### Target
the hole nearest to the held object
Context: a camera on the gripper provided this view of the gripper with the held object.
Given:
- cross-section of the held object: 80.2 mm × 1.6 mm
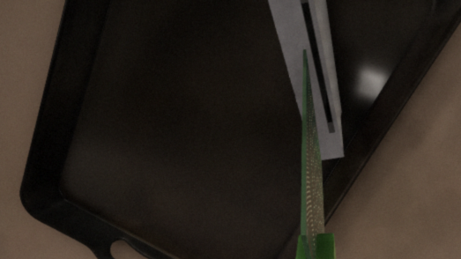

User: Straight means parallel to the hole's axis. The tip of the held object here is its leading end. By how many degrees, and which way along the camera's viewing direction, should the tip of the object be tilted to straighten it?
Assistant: 3.7° toward the camera
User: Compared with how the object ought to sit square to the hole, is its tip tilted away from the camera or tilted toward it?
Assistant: Away from the camera
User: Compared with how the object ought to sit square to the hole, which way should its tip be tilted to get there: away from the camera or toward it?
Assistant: Toward it
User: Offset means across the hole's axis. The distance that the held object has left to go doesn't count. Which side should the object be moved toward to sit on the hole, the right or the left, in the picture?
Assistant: right
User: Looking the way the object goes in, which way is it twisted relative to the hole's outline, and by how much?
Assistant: Clockwise, 4.6°
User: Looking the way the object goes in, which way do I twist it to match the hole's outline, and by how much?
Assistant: Counterclockwise, 4.6°
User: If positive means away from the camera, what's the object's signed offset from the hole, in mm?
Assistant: +14.4 mm
